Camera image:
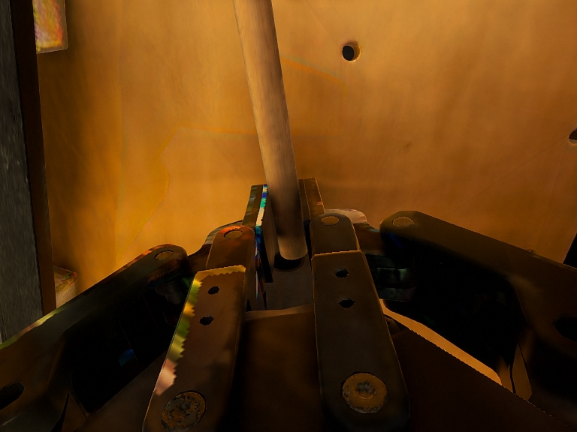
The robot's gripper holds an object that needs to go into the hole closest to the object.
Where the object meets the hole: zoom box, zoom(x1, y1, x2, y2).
zoom(240, 140, 390, 290)
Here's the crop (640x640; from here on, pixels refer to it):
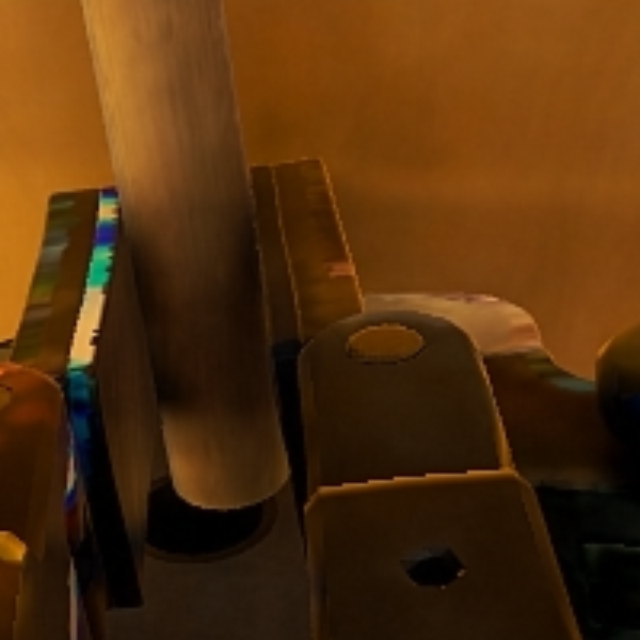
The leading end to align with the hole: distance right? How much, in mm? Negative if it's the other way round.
-3.6
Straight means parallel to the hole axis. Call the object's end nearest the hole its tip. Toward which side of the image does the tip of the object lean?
Right
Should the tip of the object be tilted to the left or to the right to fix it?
The tip should be tilted to the left.
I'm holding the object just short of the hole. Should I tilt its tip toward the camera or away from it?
Away from the camera.
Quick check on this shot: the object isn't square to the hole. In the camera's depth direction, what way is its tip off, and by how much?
Toward the camera, 2°
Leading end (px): (232, 478)
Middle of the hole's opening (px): (198, 514)
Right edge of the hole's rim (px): (264, 507)
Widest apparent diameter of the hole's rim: 131 px
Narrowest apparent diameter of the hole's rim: 78 px
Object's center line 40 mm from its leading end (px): (167, 90)
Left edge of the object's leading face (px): (173, 487)
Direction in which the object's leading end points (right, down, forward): [0.15, 0.88, 0.46]
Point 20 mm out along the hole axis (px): (179, 338)
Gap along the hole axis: 3.8 mm
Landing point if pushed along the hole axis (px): (235, 510)
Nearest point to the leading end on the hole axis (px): (195, 482)
